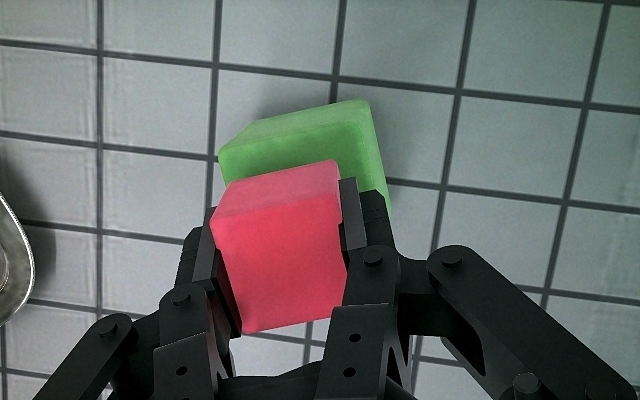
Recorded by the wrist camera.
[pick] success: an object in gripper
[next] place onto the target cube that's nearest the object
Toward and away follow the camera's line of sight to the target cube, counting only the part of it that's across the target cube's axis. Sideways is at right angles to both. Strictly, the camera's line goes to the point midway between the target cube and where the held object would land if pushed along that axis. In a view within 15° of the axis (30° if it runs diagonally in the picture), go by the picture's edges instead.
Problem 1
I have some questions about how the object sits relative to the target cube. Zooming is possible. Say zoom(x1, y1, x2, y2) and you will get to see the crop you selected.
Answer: zoom(180, 80, 500, 400)
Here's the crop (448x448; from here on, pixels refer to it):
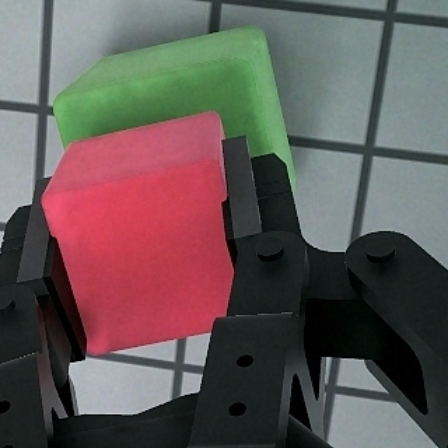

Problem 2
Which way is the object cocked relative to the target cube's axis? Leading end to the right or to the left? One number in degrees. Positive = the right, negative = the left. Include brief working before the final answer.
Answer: Leading end at (161, 198)
30 mm back along its center line: (151, 249)
If it were straight, that would be at (137, 246)
The difference has a component of 14.6 px to the right
At about 4.99 px/mm, that's 14.6 / 4.99 = 2.9 mm
Its tail end leans asin(2.9 / 30) = 6° that way, so its leading end points to the left
Answer: -6

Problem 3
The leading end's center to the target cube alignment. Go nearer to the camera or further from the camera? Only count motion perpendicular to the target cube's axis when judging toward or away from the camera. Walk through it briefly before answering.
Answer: Leading end at (161, 198), target cube at (170, 174)
Gap along the axis ≈ 10.1 mm
Pushed straight on, it lands at (167, 184)
Its miss has a component of 10.2 px further from the camera
Scale that way ≈ 3.94 px/mm
Offset = 10.2 / 3.94 = 2.6 mm
Answer: Nearer

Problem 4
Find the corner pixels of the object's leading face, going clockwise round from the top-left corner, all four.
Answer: (66, 141), (218, 107), (252, 252), (107, 282)

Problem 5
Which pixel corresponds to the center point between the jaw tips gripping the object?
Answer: (152, 207)

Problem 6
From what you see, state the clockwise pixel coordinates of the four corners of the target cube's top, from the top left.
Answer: (50, 101), (246, 59), (288, 246), (100, 279)

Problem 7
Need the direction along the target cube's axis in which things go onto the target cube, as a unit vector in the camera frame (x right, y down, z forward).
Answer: [0.12, -0.29, 0.95]

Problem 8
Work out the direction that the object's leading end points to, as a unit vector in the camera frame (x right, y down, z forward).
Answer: [0.03, -0.32, 0.95]

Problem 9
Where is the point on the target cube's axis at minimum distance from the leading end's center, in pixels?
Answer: (163, 187)
